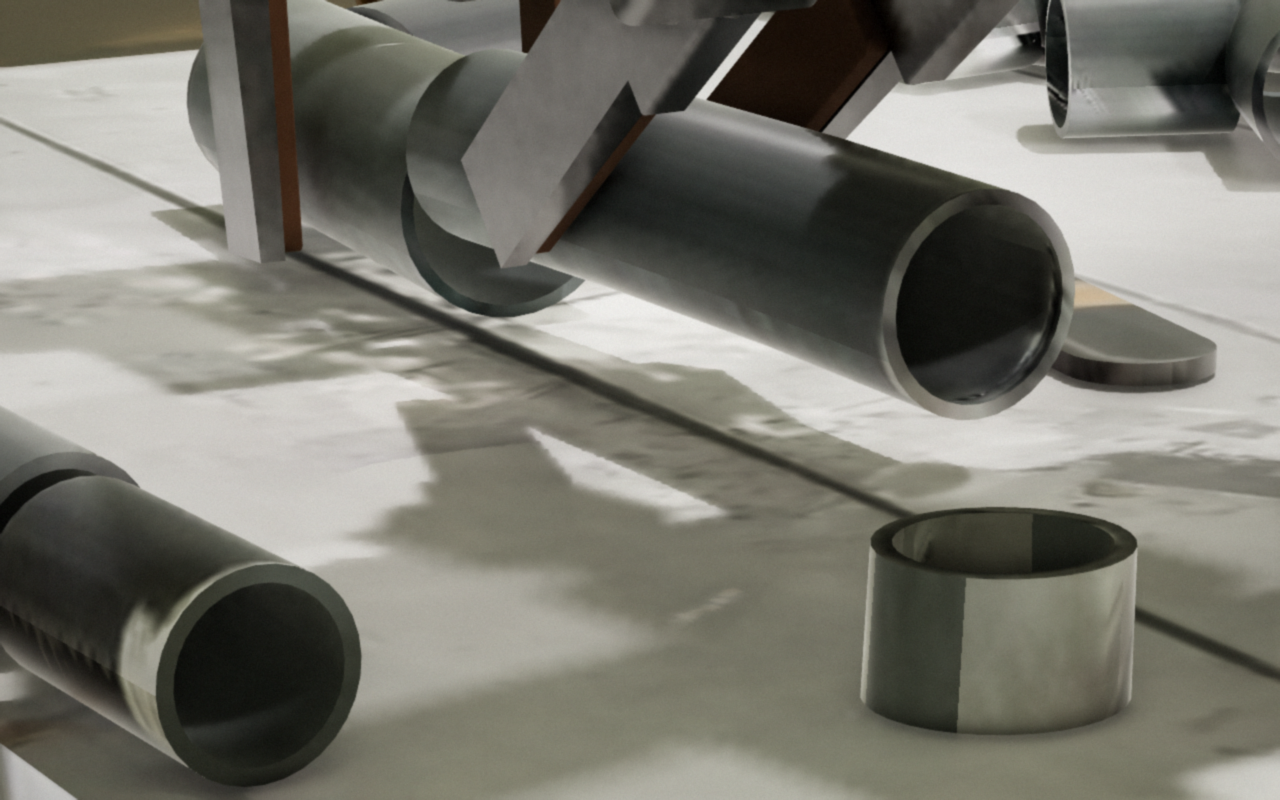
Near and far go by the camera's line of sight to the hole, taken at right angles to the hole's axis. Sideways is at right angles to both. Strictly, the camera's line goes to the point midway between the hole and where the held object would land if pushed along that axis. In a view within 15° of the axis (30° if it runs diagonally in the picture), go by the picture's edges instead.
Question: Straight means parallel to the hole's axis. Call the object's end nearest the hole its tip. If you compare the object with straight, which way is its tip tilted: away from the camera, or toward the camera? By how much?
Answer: Toward the camera, 7 degrees
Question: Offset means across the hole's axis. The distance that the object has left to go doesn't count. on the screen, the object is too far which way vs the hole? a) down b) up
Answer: b
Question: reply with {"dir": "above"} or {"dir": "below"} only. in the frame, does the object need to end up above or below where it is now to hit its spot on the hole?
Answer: {"dir": "below"}
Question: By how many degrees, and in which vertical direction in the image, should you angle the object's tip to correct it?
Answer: 4° up
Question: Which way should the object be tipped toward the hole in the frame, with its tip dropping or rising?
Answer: rising
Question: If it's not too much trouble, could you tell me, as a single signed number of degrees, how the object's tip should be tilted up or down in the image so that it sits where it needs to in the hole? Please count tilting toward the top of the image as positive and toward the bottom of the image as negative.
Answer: +4°
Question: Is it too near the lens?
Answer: Yes
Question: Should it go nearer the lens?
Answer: No
